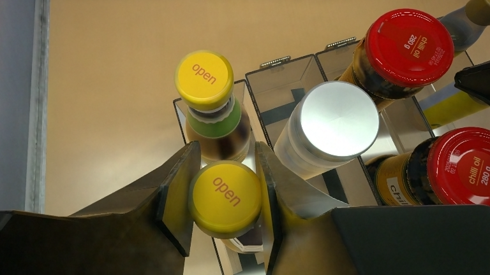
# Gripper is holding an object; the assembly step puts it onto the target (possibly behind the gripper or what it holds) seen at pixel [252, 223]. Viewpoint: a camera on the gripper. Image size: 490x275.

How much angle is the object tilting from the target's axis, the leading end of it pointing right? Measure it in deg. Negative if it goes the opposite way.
0

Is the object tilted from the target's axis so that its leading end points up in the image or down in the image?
Down

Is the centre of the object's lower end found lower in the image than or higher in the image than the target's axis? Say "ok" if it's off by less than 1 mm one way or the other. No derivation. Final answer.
Higher

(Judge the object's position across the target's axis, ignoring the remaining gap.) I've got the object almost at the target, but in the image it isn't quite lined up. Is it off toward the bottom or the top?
top
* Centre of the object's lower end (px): (226, 202)
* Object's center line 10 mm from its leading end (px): (225, 194)
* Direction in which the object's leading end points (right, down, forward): [-0.01, 0.55, 0.84]
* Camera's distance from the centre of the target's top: 14.1 cm

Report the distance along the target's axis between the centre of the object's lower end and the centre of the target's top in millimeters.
Unclear when looking along the axis: roughly 4 to 19 mm. A look from the side would settle it.
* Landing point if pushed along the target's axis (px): (227, 203)
